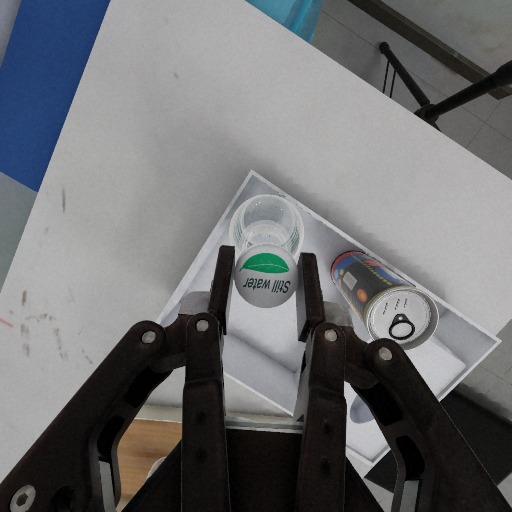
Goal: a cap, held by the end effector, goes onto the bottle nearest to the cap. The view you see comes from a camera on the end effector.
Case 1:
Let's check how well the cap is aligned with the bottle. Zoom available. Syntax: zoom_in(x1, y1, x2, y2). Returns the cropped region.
zoom_in(200, 190, 330, 320)
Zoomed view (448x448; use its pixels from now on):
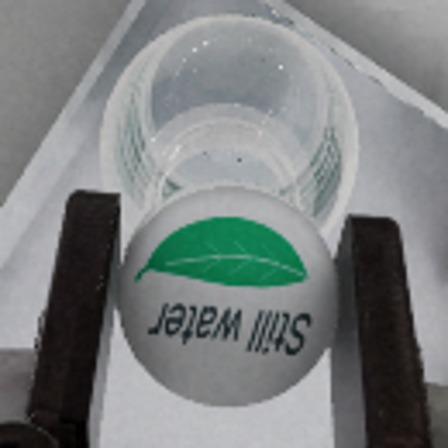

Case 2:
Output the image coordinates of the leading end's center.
[225, 284]

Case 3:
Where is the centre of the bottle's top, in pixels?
[221, 216]

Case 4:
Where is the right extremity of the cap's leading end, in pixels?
[330, 285]

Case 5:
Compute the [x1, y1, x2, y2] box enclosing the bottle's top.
[142, 137, 301, 292]

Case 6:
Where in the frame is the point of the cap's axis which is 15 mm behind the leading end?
[228, 298]

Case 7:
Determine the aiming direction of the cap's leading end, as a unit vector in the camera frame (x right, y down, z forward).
[0.00, -0.07, 1.00]

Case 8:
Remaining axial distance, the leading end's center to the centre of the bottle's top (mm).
Unclear when looking along the axis: probably 0 to 12 mm. A look from the side would help.

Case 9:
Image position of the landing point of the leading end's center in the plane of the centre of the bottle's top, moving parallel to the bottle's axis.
[226, 274]

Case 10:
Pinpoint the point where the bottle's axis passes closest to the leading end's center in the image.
[221, 224]

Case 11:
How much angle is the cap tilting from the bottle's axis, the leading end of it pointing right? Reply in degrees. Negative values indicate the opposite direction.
-3

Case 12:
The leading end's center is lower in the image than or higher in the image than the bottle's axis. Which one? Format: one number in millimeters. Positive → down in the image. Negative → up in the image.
+9.6

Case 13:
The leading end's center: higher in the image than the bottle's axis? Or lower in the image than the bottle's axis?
Lower

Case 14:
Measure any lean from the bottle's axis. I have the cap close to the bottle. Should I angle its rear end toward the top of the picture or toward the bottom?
Bottom

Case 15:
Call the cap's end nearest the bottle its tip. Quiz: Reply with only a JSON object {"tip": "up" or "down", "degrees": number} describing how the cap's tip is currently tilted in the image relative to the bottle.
{"tip": "down", "degrees": 9}

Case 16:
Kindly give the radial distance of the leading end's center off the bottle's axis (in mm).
9.7 mm
